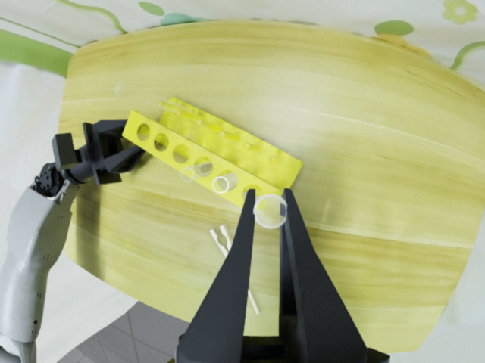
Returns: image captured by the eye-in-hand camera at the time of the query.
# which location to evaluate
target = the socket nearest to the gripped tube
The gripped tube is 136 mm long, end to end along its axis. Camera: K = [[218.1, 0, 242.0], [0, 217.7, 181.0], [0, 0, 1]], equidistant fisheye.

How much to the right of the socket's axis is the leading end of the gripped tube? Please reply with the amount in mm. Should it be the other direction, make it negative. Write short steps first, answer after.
Leading end at (259, 202), socket at (252, 195)
Gap along the axis ≈ 8.4 mm
Pushed straight in, it lands at (260, 200)
Its miss has a component of 7.5 px right
Scale that way ≈ 0.92 px/mm
Offset = 7.5 / 0.92 = 8.2 mm
Answer: +8.2
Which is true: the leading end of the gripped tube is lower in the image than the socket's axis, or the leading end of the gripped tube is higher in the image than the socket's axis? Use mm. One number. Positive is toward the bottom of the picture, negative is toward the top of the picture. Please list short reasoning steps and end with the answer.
Leading end at (259, 202), socket at (252, 195)
Gap along the axis ≈ 8.4 mm
Pushed straight in, it lands at (260, 200)
Its miss has a component of 5.7 px toward the bottom of the picture
Scale that way ≈ 0.91 px/mm
Offset = 5.7 / 0.91 = 6.3 mm
Answer: +6.3
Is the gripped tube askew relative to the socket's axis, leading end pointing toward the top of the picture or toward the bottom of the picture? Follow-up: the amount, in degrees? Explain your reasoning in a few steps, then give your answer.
Leading end at (259, 202)
50 mm back along its center line: (261, 204)
If it were straight, that would be at (250, 215)
The difference has a component of 11.6 px toward the top of the picture
At about 1.19 px/mm, that's 11.6 / 1.19 = 9.7 mm
Its back end leans asin(9.7 / 50) = 11° that way, so its leading end points toward the bottom of the picture
Answer: 11° down
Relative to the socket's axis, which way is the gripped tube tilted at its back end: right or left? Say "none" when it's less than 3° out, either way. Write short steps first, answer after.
Leading end at (259, 202)
50 mm back along its center line: (261, 204)
If it were straight, that would be at (250, 215)
The difference has a component of 10.2 px right
At about 1.22 px/mm, that's 10.2 / 1.22 = 8.4 mm
Its back end leans asin(8.4 / 50) = 10° that way, so its leading end points left
Answer: right
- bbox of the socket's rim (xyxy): [242, 184, 263, 205]
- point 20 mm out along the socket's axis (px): (249, 198)
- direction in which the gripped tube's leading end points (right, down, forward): [0.04, 0.07, 1.00]
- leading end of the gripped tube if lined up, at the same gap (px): (251, 196)
